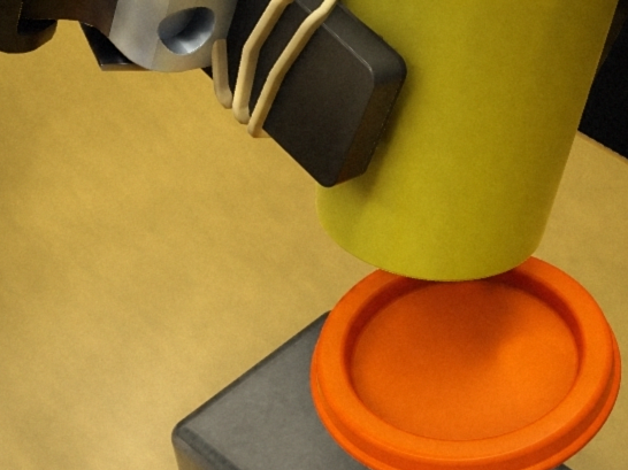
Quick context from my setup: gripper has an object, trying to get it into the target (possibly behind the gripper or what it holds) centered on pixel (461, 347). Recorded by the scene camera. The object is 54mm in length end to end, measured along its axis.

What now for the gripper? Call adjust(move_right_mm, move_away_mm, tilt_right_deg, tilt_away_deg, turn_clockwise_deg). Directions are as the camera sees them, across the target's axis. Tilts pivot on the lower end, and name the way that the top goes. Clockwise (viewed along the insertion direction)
adjust(3.9, -4.5, -11, -10, 0)
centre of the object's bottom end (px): (428, 217)
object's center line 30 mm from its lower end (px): (455, 48)
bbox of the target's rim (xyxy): [345, 264, 582, 437]
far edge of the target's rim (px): (455, 264)
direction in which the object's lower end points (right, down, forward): [-0.05, 0.79, 0.61]
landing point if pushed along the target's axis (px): (436, 329)
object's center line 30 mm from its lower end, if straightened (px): (418, 67)
